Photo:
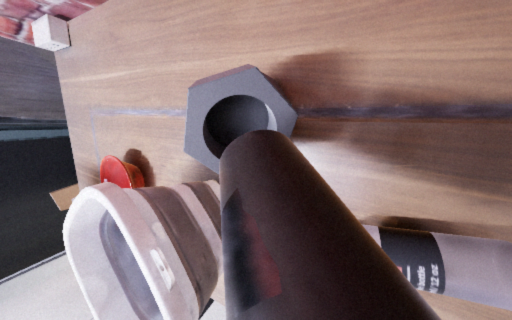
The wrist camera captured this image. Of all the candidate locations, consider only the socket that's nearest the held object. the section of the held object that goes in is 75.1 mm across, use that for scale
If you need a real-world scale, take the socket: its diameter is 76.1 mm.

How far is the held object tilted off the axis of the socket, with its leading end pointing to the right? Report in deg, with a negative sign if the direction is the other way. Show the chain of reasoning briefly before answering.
Leading end at [257, 162]
50 mm back along its center line: [275, 206]
If it were straight, that would be at [270, 199]
The difference has a component of 3.3 px to the right
At about 1.44 px/mm, that's 3.3 / 1.44 = 2.3 mm
Its rear end leans asin(2.3 / 50) = 3° that way, so its leading end points to the left
So: -3

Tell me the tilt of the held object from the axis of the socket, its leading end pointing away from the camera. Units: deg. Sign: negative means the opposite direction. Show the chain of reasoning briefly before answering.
If it were straight, the held object would be seen about 33° from end-on
It's seen about 43° from end-on
Its rear end leans 43 - 33 = 10° further from the camera, so its leading end points nearer to the camera
So: -10

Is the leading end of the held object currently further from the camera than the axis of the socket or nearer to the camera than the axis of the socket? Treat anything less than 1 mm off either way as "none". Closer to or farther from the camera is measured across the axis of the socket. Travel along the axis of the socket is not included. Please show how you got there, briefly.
Leading end at [257, 162], socket at [241, 133]
Gap along the axis ≈ 34.5 mm
Pushed straight in, it lands at [252, 145]
Its miss has a component of 15.2 px further from the camera
Scale that way ≈ 0.86 px/mm
Offset = 15.2 / 0.86 = 17.7 mm
So: Further
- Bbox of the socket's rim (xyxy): [203, 94, 276, 164]
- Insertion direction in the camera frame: [-0.16, -0.50, 0.85]
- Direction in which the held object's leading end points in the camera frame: [-0.24, -0.63, 0.74]
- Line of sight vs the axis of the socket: 22 deg
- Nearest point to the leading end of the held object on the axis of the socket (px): [244, 148]
